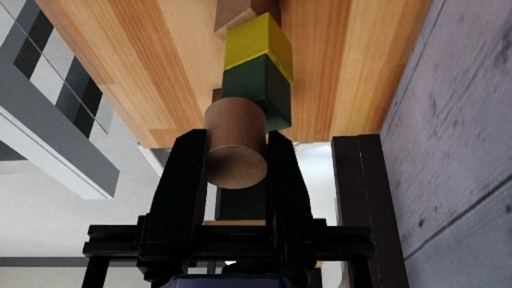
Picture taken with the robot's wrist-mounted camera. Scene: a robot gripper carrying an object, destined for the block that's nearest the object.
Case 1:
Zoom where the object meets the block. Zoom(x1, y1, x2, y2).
zoom(110, 30, 290, 210)
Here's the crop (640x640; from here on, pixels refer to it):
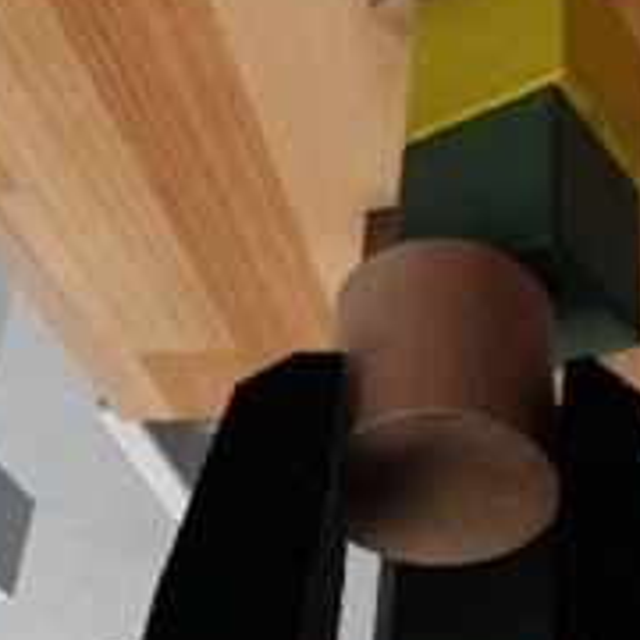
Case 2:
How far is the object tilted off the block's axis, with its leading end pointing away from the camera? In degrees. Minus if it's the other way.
12
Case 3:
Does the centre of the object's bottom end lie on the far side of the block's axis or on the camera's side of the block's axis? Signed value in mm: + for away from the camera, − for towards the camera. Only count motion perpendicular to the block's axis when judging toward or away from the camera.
-7.4
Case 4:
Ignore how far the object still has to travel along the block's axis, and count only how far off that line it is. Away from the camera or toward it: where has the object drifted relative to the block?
Toward it
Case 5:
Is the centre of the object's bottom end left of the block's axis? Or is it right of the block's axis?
left
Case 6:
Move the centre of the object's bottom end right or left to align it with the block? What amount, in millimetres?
10.3 mm right
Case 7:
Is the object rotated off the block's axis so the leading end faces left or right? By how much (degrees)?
2° left
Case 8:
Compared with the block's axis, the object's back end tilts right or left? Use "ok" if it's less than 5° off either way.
ok
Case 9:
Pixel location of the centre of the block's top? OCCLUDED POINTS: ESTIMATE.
(520, 326)
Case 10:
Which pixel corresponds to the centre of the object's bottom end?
(443, 321)
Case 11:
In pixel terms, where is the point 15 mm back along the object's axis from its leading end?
(440, 407)
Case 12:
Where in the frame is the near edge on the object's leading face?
(442, 236)
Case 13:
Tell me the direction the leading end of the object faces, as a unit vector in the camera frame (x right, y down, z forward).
[-0.02, -0.74, 0.67]
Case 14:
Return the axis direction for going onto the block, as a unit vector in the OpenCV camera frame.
[0.02, -0.86, 0.50]
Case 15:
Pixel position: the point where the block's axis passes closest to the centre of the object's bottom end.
(519, 355)
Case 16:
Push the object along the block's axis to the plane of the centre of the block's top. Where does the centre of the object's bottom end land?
(444, 292)
